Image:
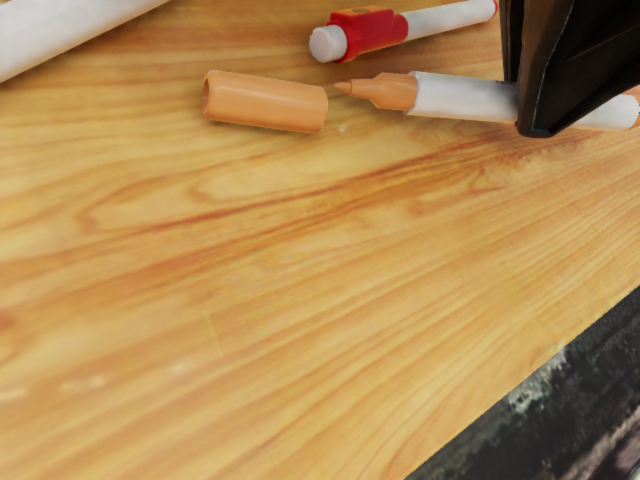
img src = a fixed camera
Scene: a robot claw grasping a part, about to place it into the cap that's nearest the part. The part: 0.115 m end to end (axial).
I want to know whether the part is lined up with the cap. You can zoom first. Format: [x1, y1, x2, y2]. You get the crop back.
[300, 10, 450, 160]
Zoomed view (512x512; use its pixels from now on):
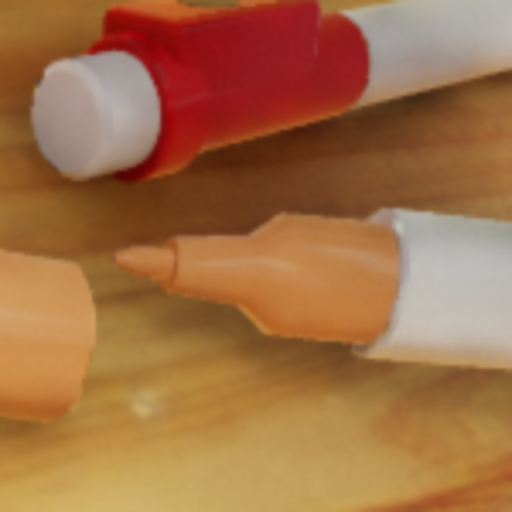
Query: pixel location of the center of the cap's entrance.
(62, 344)
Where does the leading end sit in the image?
(113, 259)
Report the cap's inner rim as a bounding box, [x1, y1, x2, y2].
[35, 275, 93, 411]
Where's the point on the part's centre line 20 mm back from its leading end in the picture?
(328, 279)
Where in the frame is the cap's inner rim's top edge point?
(73, 274)
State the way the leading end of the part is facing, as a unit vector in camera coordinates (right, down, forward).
[-0.95, 0.01, -0.30]
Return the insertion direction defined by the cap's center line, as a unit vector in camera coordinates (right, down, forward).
[-0.90, -0.01, -0.44]
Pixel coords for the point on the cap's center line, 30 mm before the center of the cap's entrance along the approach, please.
(363, 388)
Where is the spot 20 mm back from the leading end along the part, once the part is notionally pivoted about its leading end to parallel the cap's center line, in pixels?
(311, 294)
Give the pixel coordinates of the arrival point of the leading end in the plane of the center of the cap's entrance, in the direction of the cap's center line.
(54, 248)
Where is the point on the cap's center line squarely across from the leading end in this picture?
(122, 352)
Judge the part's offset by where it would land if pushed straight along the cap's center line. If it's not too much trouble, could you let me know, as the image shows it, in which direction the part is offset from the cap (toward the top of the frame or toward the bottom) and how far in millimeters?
Toward the top of the frame, 7.3 mm
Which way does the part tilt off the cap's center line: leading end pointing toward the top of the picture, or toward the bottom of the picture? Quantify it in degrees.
down, 4°
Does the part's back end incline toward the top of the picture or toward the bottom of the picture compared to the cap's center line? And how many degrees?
up, 4°
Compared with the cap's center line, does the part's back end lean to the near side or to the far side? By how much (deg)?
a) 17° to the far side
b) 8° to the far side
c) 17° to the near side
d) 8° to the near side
d
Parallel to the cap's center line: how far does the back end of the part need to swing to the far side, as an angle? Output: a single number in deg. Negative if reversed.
8
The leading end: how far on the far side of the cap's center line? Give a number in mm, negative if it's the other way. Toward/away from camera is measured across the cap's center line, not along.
4.4
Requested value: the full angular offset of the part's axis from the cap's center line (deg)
9°
